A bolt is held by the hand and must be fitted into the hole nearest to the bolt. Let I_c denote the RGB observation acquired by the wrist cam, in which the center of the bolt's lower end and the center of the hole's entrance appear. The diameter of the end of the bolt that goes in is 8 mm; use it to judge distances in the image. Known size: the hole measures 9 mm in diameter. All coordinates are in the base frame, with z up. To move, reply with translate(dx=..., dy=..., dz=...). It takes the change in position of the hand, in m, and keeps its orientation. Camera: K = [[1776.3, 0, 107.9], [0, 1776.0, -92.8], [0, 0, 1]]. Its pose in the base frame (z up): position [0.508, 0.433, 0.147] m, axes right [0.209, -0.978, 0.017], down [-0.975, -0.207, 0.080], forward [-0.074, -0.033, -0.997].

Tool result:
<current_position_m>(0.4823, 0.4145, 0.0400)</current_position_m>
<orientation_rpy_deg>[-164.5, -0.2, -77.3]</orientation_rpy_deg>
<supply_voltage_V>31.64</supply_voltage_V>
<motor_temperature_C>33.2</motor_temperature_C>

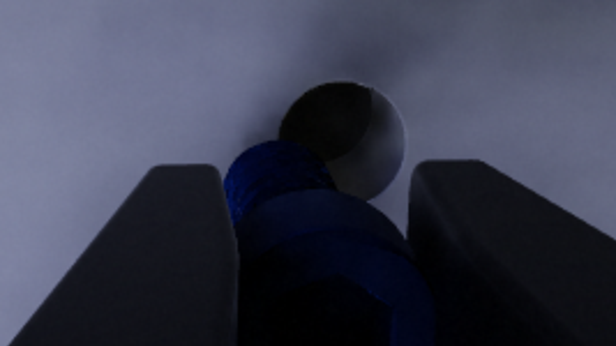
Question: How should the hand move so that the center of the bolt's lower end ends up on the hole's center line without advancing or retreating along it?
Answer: translate(dx=0.0043, dy=-0.0040, dz=0.0000)
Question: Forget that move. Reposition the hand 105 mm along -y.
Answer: translate(dx=0.0000, dy=-0.1050, dz=0.0000)
